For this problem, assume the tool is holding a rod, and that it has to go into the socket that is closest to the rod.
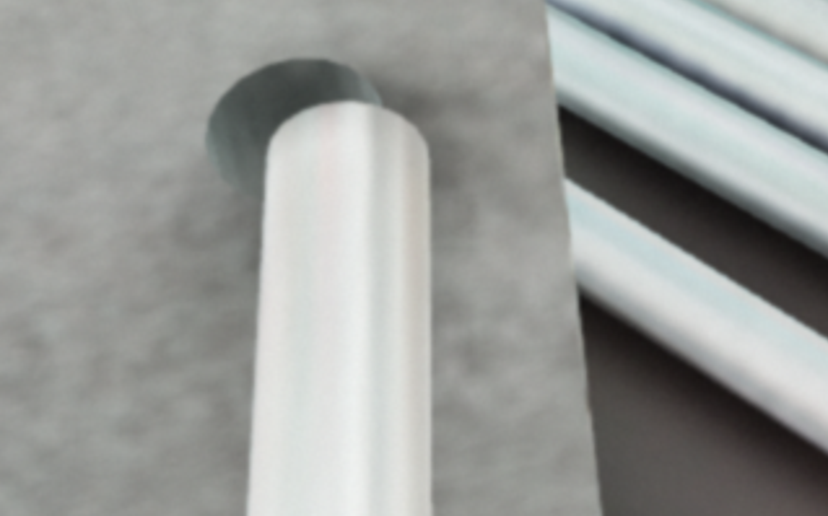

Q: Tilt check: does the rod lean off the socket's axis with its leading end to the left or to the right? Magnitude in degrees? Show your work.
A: Leading end at [347, 158]
20 mm back along its center line: [342, 374]
If it were straight, that would be at [405, 346]
The difference has a component of 68.7 px to the left
At about 15.32 px/mm, that's 68.7 / 15.32 = 4.5 mm
Its back end leans asin(4.5 / 20) = 13° that way, so its leading end points to the right
Final answer: Right, 13 degrees
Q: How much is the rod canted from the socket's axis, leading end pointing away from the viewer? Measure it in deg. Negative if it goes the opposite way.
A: -4
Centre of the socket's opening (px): [294, 131]
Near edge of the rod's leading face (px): [330, 101]
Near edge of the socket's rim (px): [274, 62]
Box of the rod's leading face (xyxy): [267, 100, 428, 212]
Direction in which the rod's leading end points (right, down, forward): [0.11, -0.73, 0.68]
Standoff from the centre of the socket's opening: 3.7 mm
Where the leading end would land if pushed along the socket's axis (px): [337, 126]
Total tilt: 14 degrees
